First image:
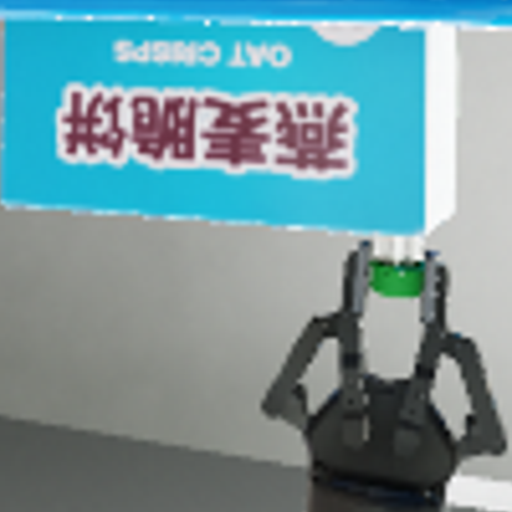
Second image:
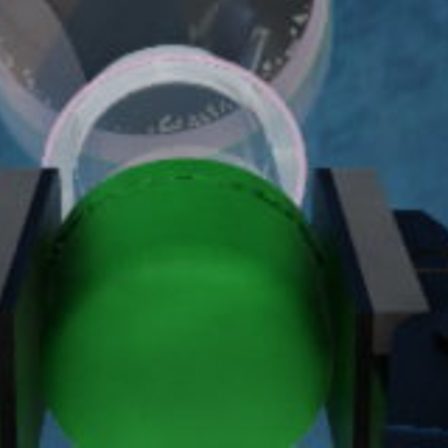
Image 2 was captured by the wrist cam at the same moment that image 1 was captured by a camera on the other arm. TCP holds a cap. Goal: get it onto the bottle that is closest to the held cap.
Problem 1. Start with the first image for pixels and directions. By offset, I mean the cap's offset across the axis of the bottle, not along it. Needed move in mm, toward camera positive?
2.4 mm
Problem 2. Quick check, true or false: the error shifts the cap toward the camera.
False
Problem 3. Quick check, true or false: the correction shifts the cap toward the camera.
True
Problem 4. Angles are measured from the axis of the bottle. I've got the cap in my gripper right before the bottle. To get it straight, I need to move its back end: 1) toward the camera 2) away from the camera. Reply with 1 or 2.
1
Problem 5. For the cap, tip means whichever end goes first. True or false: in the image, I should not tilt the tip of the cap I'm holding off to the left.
False
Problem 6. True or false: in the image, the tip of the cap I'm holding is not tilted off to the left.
True
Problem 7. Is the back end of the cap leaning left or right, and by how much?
Left, 4°
